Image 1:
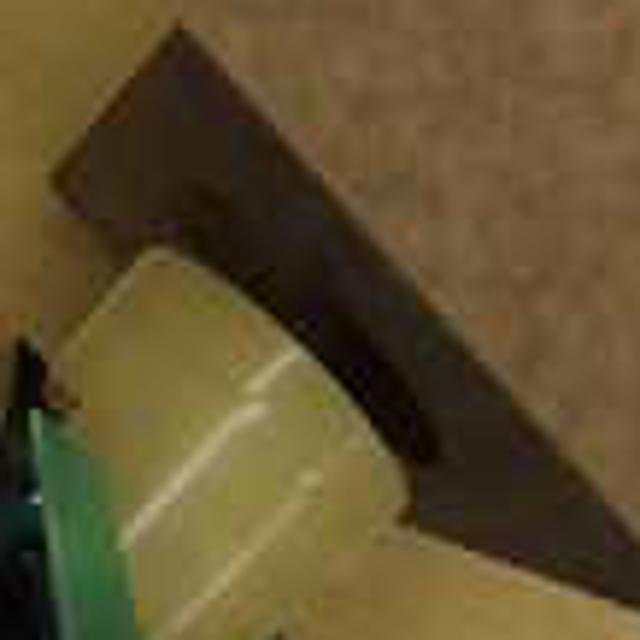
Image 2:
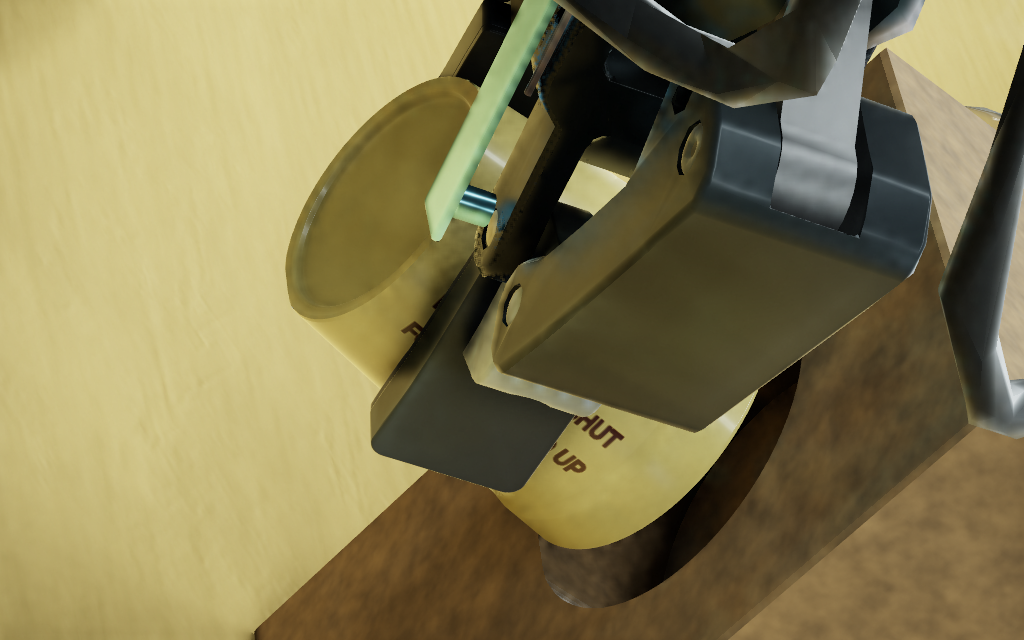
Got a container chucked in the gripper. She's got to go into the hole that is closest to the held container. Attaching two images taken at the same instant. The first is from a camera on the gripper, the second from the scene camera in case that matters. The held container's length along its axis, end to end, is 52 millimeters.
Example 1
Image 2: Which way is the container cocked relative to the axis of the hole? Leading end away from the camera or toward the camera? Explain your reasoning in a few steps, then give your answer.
Leading end at [647, 401]
50 mm back along its center line: [386, 210]
If it were straight, that would be at [371, 217]
The difference has a component of 7.4 px toward the camera
At about 3.28 px/mm, that's 7.4 / 3.28 = 2.3 mm
Its tail end leans asin(2.3 / 50) = 3° that way, so its leading end points away from the camera
So: away
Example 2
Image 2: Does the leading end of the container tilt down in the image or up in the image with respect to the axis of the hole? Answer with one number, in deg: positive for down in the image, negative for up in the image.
2
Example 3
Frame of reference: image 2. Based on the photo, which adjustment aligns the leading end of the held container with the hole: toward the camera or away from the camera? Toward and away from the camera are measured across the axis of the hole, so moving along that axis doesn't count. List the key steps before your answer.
Image 2: leading end at [647, 401], hole at [666, 439]
Image 1: leading end at [270, 377], hole at [296, 322]
Let g be the gap along the axis, d the offset away from image 2's camera, and s the offset downward in image 2
s ≈ -2.9 mm
In image 2 it looks 5.1 mm out along the axis: 0.86 g + 0.51 d = 5.1
In image 1 it looks 2.6 mm across the axis (down is positive): -0.96 d + 0.29 s = 2.6
Solving: g = 8.1 mm, d = -3.6 mm
So: away
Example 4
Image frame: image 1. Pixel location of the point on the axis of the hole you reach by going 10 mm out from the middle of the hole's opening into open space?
[242, 376]
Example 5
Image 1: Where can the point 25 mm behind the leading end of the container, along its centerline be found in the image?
[132, 528]
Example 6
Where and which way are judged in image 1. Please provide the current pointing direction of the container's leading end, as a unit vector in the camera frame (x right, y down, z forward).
[0.68, -0.64, 0.35]
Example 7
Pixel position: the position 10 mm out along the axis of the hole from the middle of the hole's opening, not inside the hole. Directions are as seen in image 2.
[614, 404]
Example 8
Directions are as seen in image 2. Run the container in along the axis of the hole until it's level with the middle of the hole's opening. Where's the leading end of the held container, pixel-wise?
[689, 429]
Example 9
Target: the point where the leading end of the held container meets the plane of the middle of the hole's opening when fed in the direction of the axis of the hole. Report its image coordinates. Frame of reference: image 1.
[314, 333]
